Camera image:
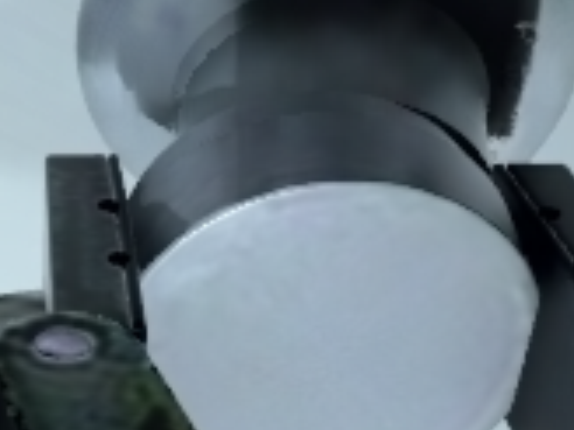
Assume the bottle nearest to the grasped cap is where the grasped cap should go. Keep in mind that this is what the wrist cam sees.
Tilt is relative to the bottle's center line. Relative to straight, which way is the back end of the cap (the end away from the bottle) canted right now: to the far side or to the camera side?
Camera side
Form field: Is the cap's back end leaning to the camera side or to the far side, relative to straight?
The back end leans 8° to the camera side.
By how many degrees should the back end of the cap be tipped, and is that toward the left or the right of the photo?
6°, toward the left.
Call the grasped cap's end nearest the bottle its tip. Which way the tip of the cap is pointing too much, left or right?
It points too much to the left.
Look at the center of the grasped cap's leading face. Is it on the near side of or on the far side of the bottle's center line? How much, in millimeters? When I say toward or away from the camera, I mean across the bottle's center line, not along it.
near side, 1.9 mm
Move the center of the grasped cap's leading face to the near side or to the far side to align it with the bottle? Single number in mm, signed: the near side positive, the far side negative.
-1.9
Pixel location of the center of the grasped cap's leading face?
(300, 244)
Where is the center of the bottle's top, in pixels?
(334, 212)
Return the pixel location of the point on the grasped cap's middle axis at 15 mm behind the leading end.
(322, 343)
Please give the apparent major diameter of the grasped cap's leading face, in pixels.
371 px
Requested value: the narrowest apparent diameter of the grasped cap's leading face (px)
284 px
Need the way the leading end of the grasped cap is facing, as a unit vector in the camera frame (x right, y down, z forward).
[0.01, -0.59, 0.81]
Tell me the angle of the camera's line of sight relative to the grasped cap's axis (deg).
39°
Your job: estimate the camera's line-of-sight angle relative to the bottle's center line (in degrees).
46°
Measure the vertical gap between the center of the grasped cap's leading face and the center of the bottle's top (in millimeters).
6.0 mm
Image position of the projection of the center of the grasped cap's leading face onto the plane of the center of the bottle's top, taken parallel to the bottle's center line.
(298, 201)
